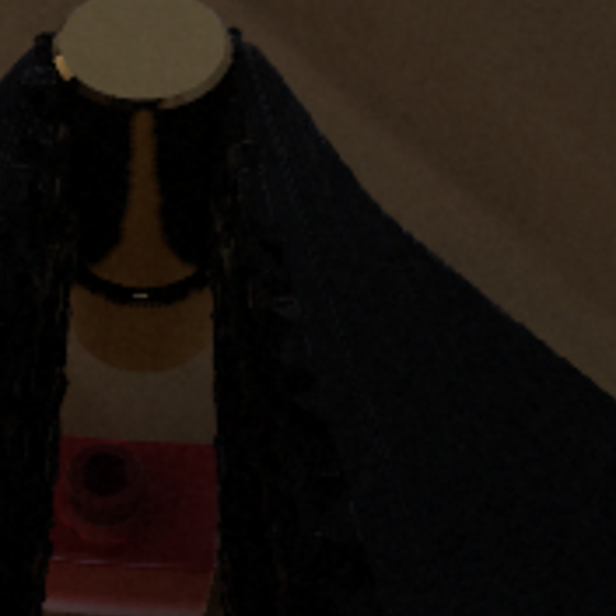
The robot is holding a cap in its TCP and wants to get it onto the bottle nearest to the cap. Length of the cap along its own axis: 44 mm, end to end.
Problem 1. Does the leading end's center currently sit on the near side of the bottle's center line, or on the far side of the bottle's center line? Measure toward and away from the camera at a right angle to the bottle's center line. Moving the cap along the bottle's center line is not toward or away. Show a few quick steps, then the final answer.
Leading end at [144, 309], bottle at [104, 474]
Gap along the axis ≈ 32.6 mm
Pushed straight on, it lands at [146, 418]
Its miss has a component of 54.3 px to the far side
Scale that way ≈ 6.29 px/mm
Offset = 54.3 / 6.29 = 8.6 mm
Final answer: far side
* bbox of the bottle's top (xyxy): [66, 442, 142, 507]
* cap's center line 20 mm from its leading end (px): [143, 208]
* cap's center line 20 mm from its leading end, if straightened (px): [143, 211]
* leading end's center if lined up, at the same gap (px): [93, 376]
